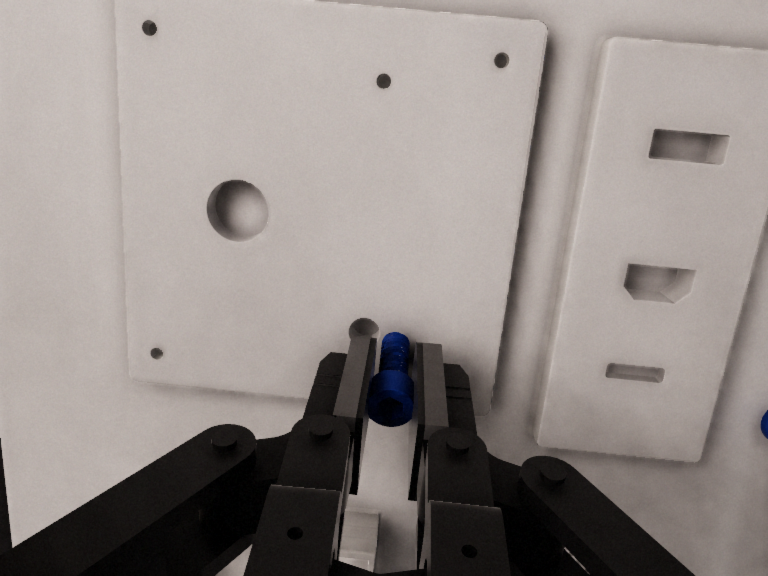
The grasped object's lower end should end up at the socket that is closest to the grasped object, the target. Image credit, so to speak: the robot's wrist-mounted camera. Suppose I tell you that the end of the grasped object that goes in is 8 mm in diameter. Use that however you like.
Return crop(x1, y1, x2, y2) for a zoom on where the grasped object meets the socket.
crop(330, 280, 470, 420)
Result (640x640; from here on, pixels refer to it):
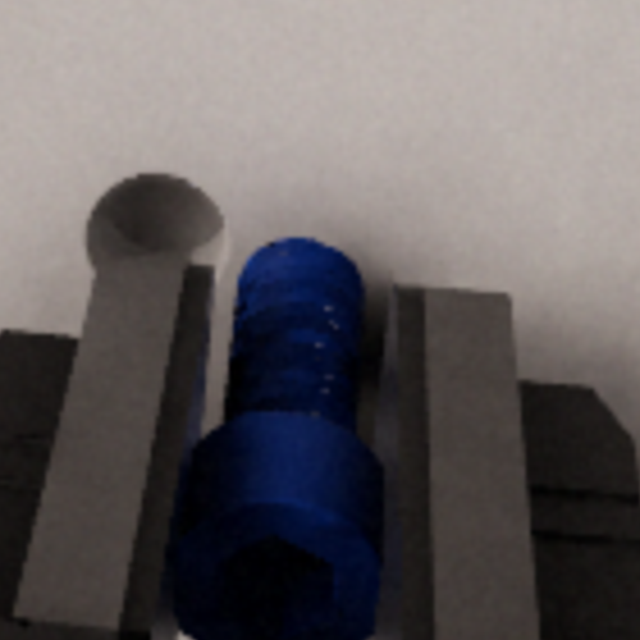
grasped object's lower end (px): (301, 284)
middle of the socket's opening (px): (157, 241)
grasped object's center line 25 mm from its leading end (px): (279, 551)
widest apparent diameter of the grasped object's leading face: 128 px
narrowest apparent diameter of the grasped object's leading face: 103 px
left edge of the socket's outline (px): (87, 231)
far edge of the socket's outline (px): (147, 306)
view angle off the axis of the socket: 22 deg
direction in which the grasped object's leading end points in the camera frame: [0.07, -0.52, 0.85]
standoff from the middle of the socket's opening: 1.5 mm
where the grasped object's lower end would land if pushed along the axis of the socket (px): (302, 275)
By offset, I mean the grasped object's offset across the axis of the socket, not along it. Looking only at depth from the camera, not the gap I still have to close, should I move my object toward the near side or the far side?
Toward the near side.
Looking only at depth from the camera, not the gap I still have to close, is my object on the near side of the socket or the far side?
It's on the far side.
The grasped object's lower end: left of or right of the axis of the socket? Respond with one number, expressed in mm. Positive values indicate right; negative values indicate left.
9.5
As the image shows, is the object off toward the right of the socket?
Yes
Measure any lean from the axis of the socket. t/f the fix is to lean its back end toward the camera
true
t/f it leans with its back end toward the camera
false
